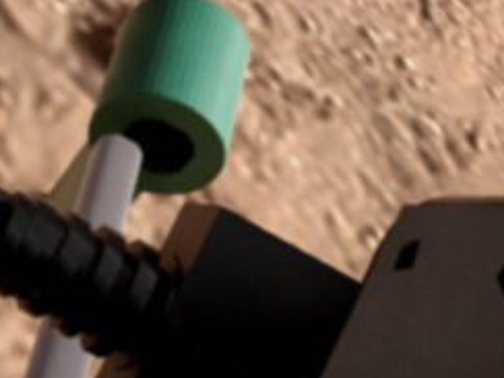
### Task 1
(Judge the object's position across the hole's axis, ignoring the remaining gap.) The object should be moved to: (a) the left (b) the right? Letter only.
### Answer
b

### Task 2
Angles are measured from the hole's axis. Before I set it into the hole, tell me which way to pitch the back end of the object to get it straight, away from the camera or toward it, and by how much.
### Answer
Away from the camera by 3.7°

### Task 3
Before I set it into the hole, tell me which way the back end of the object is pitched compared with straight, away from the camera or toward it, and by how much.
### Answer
Toward the camera by 3.7°

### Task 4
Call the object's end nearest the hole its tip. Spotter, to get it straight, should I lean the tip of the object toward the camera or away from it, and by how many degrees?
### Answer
Toward the camera, 3.7°

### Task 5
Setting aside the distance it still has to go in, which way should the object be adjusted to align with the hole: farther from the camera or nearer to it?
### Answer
Farther

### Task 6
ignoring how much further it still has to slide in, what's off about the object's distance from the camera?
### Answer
it's too close

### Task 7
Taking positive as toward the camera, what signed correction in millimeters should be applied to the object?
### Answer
-3.3 mm
